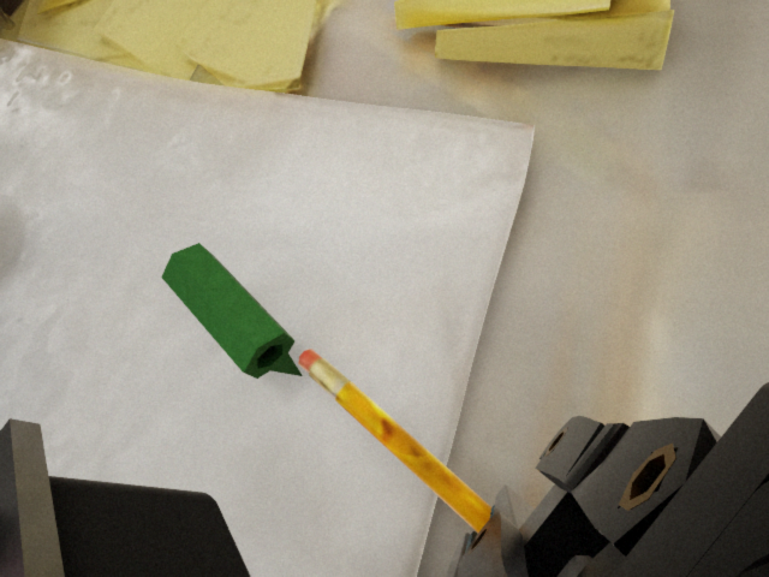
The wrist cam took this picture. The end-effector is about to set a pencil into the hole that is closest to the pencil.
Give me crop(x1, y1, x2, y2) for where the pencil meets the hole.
crop(210, 280, 360, 430)
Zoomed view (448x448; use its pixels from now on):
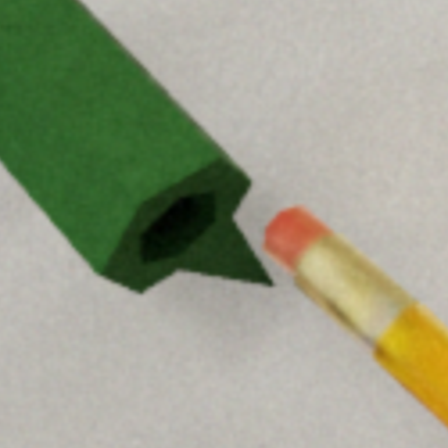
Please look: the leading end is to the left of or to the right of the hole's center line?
right
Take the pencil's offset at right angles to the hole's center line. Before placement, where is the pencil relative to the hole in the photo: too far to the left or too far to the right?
It's too far to the right.
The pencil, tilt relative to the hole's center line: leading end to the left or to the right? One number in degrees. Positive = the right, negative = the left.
-4
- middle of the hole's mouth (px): [179, 227]
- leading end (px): [277, 222]
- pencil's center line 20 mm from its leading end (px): [403, 336]
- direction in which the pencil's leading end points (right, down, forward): [-0.74, -0.59, 0.32]
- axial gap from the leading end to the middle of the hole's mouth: 8 mm
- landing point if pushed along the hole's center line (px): [233, 175]
